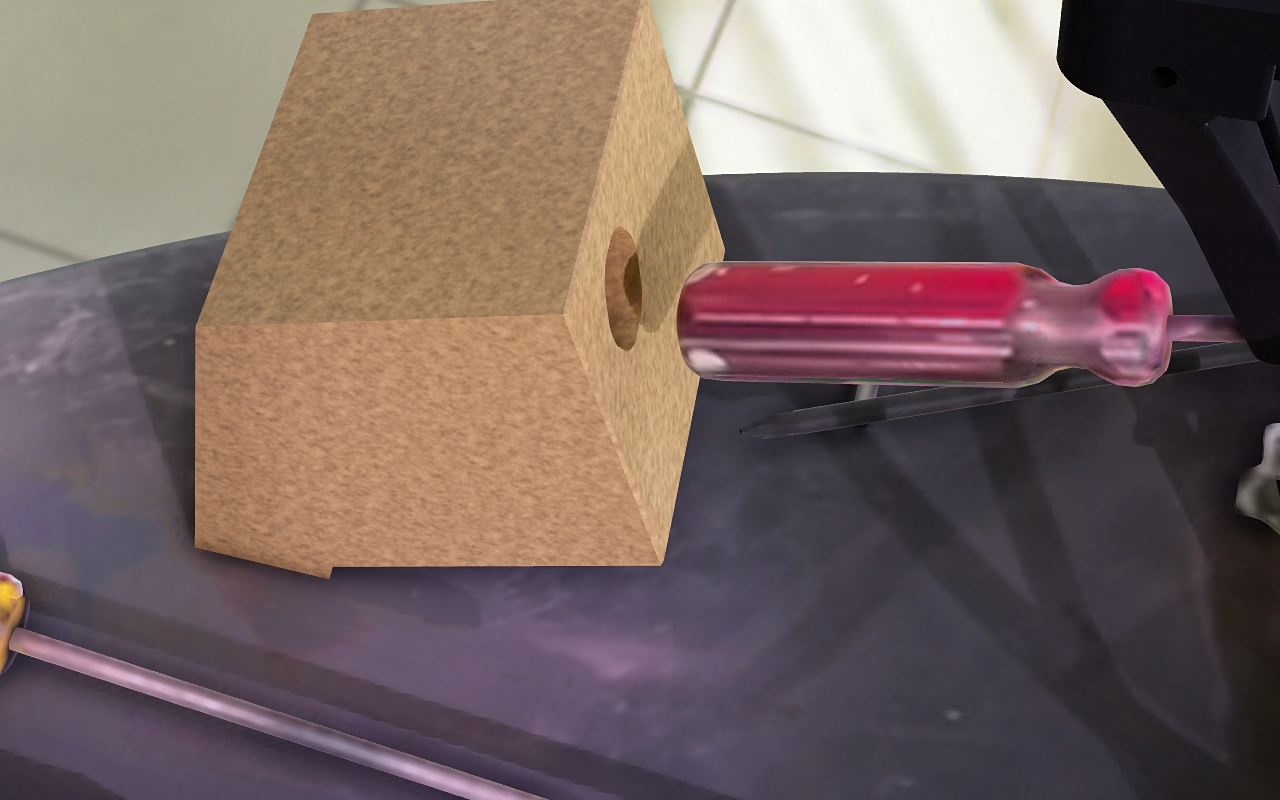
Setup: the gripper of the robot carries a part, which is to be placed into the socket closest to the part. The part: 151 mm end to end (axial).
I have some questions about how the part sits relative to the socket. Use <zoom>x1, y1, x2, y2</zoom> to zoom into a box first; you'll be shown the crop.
<zoom>440, 0, 1150, 710</zoom>
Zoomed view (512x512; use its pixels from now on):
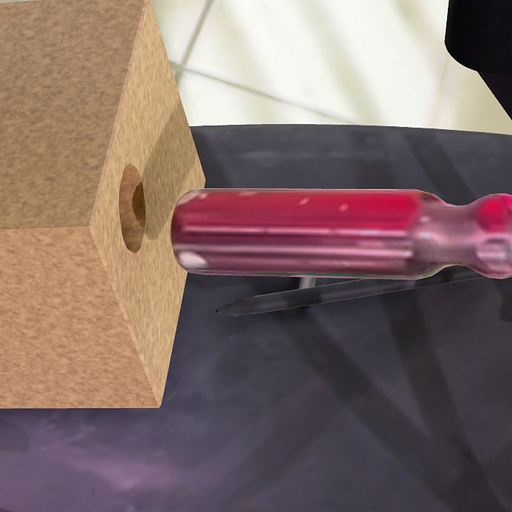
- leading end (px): (175, 231)
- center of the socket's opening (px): (132, 208)
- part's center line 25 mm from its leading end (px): (298, 233)
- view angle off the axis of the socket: 73°
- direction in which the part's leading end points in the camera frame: [-0.93, -0.03, 0.37]
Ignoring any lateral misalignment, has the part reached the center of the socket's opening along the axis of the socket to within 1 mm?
no
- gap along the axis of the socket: 8.2 mm
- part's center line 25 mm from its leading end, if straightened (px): (301, 226)
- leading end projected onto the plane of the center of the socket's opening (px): (135, 232)
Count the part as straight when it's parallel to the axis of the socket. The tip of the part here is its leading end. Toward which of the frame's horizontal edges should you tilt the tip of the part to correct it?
Toward the bottom edge
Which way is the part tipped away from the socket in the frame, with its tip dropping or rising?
rising
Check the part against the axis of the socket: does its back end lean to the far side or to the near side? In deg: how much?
5° to the near side
